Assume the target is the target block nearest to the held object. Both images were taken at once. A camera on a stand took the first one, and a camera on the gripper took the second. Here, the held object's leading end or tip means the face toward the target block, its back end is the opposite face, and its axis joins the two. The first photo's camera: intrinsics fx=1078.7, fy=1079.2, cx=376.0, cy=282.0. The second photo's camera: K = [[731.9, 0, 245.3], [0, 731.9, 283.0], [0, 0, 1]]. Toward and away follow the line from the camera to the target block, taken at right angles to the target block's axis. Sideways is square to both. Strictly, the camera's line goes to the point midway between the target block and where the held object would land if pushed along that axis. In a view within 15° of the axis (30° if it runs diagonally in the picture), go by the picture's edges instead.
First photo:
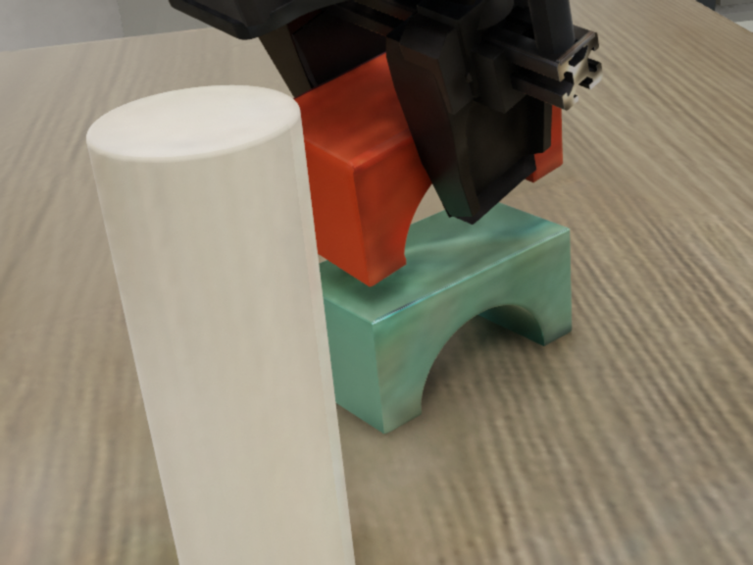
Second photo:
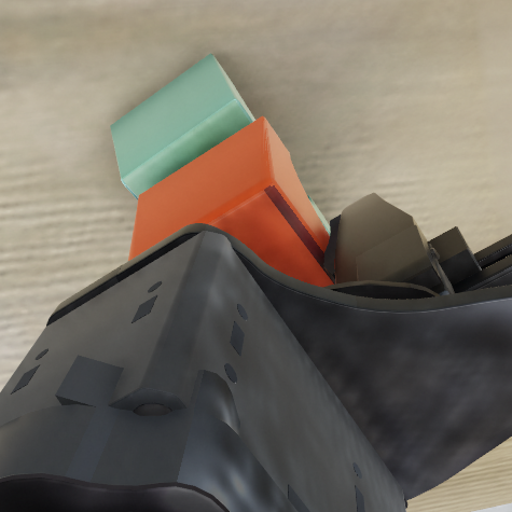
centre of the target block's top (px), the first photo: (432, 250)
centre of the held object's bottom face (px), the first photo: (423, 196)
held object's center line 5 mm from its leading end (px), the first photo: (421, 177)
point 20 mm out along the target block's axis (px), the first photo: (427, 168)
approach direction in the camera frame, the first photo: [0.08, 0.88, 0.46]
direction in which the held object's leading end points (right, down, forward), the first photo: [0.10, 0.78, 0.62]
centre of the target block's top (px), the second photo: (250, 232)
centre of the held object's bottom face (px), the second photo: (277, 256)
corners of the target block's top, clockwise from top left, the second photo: (118, 181), (237, 96), (360, 274), (260, 338)
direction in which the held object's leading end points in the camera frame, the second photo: [-0.04, -0.57, 0.82]
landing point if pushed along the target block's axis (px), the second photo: (264, 227)
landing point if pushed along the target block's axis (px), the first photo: (426, 244)

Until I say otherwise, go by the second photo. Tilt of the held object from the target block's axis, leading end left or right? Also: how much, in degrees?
9 deg right

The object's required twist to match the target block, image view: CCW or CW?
CW

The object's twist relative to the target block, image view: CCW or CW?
CCW

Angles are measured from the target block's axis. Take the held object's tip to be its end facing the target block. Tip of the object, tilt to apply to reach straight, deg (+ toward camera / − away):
6°

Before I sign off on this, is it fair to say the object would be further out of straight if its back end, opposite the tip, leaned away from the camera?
No

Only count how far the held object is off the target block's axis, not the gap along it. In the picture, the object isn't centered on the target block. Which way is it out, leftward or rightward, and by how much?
Rightward, 3.4 mm

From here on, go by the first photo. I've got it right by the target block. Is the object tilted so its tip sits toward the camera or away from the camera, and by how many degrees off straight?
Tip away from the camera, 11°
